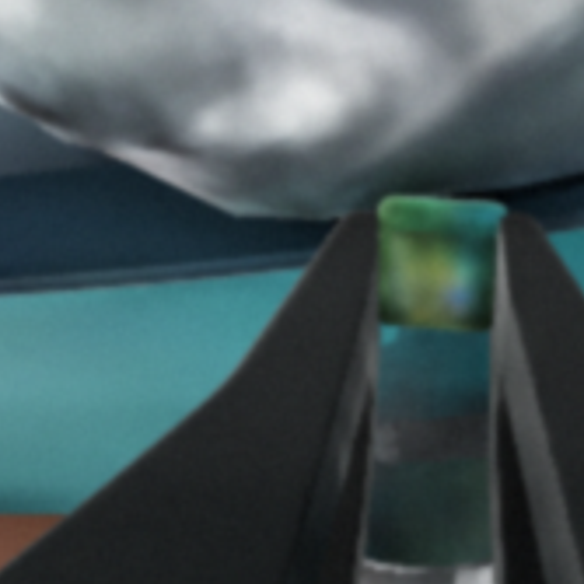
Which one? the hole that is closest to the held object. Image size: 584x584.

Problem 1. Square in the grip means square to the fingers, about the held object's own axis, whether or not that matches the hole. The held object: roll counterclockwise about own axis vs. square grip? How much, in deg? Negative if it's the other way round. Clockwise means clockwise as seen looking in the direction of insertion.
-1.1
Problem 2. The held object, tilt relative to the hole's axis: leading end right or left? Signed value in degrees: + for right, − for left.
-11.0
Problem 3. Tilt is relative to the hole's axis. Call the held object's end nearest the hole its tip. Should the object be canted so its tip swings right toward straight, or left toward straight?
Right
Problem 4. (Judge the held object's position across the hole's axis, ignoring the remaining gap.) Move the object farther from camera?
No
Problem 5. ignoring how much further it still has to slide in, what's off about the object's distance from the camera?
it's too far
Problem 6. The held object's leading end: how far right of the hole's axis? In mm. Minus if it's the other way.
1.2
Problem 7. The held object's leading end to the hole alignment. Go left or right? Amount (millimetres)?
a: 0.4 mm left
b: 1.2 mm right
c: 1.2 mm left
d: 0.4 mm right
c
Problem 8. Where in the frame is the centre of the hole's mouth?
[441, 438]
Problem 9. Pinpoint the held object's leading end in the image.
[434, 320]
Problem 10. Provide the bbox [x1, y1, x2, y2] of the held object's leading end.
[371, 303, 497, 338]
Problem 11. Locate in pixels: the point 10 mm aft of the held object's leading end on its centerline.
[442, 238]
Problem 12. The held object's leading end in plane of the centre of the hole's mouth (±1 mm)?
no
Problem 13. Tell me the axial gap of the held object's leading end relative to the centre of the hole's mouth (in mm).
12.5 mm
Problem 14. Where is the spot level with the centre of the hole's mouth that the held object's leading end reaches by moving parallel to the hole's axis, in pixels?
[449, 411]
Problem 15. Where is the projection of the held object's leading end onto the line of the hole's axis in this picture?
[425, 347]
